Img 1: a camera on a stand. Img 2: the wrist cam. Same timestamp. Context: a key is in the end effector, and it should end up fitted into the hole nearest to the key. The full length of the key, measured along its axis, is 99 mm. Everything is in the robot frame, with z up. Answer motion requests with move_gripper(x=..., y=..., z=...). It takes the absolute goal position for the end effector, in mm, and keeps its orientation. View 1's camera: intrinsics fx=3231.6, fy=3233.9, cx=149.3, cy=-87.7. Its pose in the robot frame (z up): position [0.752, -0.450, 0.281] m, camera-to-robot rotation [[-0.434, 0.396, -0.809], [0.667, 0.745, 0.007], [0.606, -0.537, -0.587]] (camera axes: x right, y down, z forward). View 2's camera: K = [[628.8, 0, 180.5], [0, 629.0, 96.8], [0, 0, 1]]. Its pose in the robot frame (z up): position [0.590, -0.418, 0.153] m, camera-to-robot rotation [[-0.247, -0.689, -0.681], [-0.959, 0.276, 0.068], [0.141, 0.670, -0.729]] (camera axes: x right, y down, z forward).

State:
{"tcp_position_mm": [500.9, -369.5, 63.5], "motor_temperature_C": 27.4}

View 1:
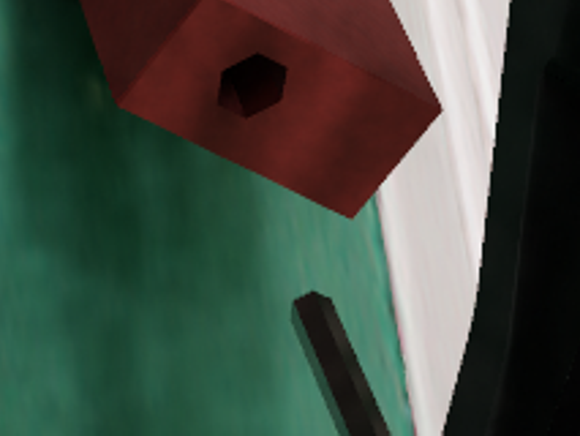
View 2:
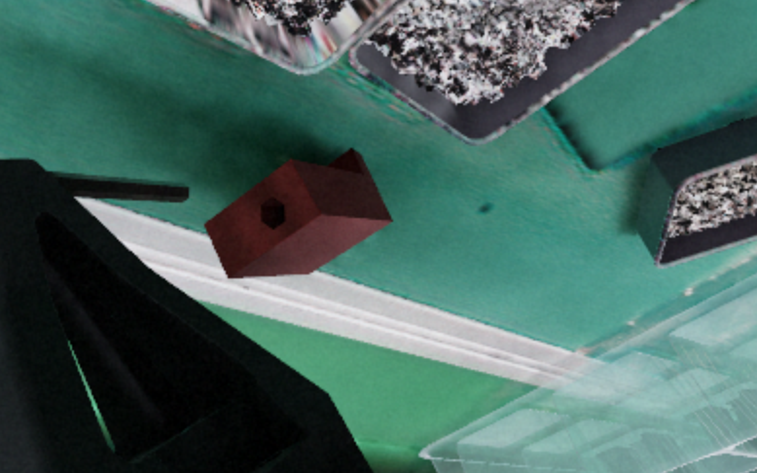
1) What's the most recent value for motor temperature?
27.4 C

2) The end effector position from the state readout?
[500.9, -369.5, 63.5]

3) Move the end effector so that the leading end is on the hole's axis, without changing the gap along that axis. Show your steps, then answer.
Now at [500.9, -369.5, 63.5]
Move by [0.7, -5.9, 7.5]
x: 500.9 + 0.7 = 501.6
y: -369.5 - 5.9 = -375.4
z: 63.5 + 7.5 = 71.0
Answer: move_gripper(x=501.6, y=-375.4, z=71.0)
